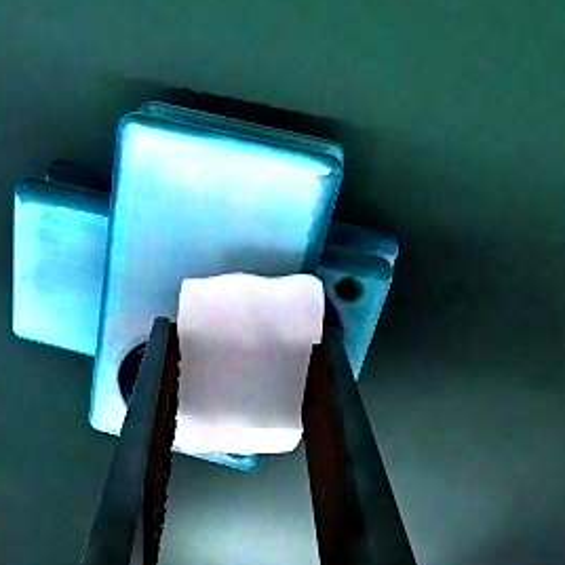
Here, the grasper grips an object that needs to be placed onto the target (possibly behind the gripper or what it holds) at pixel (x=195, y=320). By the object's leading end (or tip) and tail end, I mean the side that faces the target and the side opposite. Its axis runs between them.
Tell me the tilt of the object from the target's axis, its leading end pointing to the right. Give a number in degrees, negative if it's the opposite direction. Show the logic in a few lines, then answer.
Leading end at [245, 365]
10 mm back along its center line: [246, 396]
If it were straight, that would be at [240, 393]
The difference has a component of 6.8 px to the right
At about 4.23 px/mm, that's 6.8 / 4.23 = 1.6 mm
Its tail end leans asin(1.6 / 10) = 9° that way, so its leading end points to the left
=> -9
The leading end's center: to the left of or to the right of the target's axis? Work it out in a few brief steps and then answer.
Leading end at [245, 365], target at [195, 320]
Gap along the axis ≈ 11.0 mm
Pushed straight on, it lands at [251, 338]
Its miss has a component of 58.3 px to the right
Scale that way ≈ 3.71 px/mm
Offset = 58.3 / 3.71 = 15.7 mm
=> right
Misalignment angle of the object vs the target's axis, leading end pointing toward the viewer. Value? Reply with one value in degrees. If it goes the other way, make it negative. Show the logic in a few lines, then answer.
If it were straight, the object would be seen about 41° from end-on
It's seen about 45° from end-on
Its tail end leans 45 - 41 = 4° away from the viewer, so its leading end points toward the viewer
=> 4
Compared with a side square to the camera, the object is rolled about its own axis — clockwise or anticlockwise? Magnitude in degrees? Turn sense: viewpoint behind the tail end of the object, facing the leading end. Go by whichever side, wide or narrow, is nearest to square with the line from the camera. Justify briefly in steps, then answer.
Across its leading end, its midline runs from [177, 360] to [313, 370]
Square to the camera, that would run from [177, 365] to [314, 365]
So it's rolled about 5° clockwise
=> 5 degrees clockwise
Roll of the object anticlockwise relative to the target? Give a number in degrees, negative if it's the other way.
6
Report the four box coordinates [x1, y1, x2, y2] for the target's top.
[88, 121, 341, 476]
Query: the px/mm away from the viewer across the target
3.0
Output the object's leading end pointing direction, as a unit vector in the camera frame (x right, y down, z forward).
[0.04, -0.49, 0.87]
